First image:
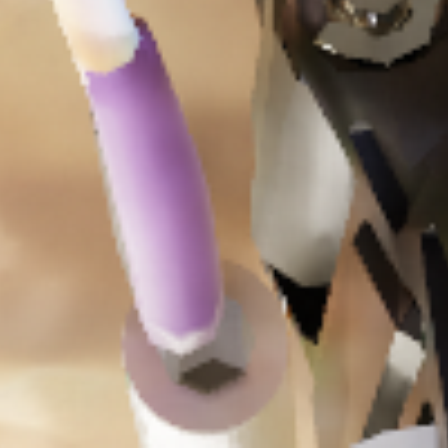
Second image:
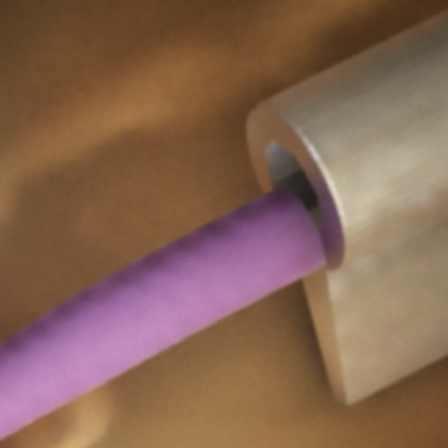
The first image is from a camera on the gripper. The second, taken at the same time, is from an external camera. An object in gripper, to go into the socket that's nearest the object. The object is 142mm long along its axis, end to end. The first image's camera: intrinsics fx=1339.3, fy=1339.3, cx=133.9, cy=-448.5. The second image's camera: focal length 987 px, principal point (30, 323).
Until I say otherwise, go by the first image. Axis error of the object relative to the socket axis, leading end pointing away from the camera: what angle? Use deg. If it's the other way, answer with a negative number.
-0.6

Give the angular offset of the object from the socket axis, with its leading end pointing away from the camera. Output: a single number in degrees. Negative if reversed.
-0.6

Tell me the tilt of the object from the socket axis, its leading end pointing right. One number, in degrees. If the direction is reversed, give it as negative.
0.3

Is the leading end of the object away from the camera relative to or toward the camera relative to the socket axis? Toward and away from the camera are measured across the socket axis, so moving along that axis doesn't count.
Away

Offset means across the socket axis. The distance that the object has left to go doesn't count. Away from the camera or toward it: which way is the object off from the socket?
away
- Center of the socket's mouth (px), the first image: (205, 340)
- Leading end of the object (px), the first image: (181, 308)
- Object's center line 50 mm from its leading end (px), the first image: (148, 110)
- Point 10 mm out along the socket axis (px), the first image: (200, 306)
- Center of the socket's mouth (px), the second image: (293, 189)
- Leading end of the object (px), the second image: (300, 227)
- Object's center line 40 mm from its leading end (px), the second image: (39, 362)
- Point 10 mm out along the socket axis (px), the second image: (227, 223)
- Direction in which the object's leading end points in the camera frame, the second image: [0.89, -0.46, 0.03]
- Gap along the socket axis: 0.7 mm
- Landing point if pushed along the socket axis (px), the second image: (304, 225)
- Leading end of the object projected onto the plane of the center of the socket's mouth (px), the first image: (181, 310)

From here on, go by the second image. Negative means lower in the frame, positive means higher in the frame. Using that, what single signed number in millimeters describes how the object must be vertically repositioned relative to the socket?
+5.0 mm
